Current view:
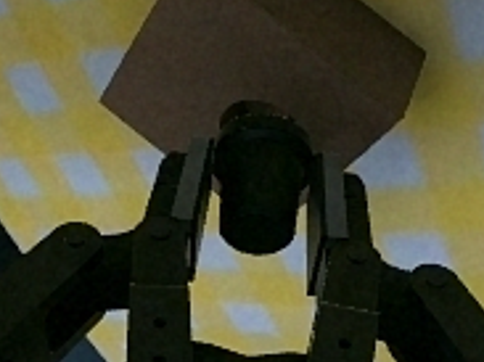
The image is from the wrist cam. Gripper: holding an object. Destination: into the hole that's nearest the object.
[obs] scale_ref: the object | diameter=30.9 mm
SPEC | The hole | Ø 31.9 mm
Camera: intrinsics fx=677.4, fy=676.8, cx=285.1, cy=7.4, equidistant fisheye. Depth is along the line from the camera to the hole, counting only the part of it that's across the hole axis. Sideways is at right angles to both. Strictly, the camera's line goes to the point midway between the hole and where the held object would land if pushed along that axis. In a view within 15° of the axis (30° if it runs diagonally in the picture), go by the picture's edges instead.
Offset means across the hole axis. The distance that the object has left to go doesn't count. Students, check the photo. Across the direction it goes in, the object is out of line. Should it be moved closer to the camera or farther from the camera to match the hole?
Farther

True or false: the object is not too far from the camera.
True

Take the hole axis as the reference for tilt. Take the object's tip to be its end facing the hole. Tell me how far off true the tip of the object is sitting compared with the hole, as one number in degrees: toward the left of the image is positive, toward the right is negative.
17°

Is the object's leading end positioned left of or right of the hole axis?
right

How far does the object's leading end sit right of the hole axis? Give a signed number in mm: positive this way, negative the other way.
2.3

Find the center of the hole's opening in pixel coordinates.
(262, 138)

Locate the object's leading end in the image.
(264, 151)

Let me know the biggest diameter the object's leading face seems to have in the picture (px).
103 px

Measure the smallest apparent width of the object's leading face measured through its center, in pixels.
75 px

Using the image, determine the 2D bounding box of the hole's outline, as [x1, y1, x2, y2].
[219, 100, 307, 174]

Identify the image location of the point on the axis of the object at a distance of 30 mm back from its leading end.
(256, 226)

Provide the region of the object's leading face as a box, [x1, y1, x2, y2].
[212, 111, 315, 187]

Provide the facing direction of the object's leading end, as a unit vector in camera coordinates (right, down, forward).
[0.04, -0.51, 0.86]

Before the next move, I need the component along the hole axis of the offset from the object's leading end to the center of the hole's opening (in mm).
18.9 mm

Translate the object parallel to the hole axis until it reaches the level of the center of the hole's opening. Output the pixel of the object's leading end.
(286, 114)

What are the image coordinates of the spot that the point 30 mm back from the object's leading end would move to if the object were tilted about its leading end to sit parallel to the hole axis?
(221, 219)
